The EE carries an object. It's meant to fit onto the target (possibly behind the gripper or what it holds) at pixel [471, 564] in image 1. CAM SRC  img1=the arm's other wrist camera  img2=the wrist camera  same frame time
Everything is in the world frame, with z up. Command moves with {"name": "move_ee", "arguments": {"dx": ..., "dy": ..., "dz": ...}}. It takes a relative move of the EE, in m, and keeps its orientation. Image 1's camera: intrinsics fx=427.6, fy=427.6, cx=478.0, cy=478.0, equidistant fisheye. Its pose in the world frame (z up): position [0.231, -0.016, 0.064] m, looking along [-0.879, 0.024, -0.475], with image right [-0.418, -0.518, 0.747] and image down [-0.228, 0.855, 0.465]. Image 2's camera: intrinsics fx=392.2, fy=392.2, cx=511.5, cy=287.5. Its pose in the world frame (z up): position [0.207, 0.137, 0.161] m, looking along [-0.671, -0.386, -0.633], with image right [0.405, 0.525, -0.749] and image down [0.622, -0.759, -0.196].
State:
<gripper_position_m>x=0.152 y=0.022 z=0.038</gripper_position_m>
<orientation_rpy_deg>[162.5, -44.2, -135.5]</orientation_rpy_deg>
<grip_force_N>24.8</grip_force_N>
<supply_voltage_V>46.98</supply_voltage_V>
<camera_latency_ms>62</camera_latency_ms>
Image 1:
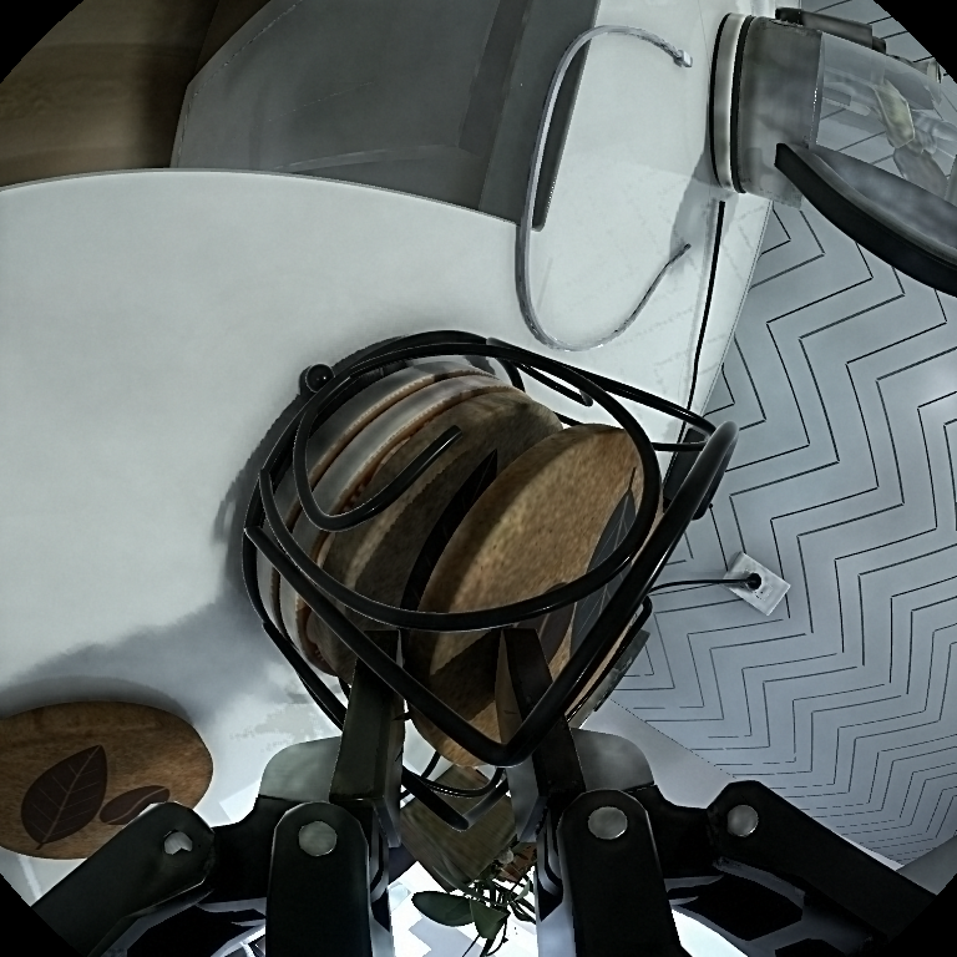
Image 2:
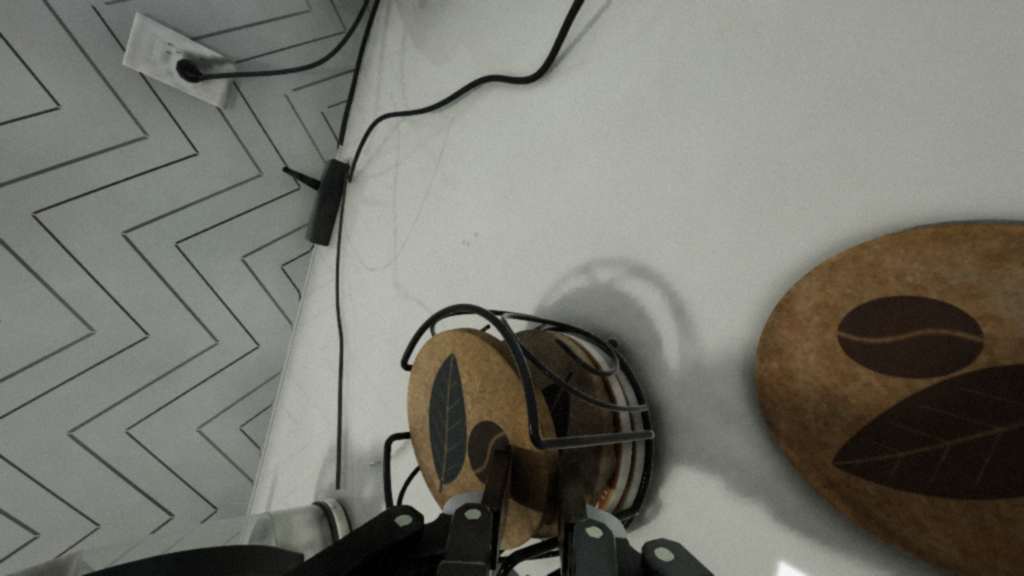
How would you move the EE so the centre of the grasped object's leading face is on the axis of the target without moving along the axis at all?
{"name": "move_ee", "arguments": {"dx": 0.001, "dy": 0.004, "dz": 0.000}}
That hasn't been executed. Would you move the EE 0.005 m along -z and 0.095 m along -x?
{"name": "move_ee", "arguments": {"dx": -0.095, "dy": 0.000, "dz": -0.005}}
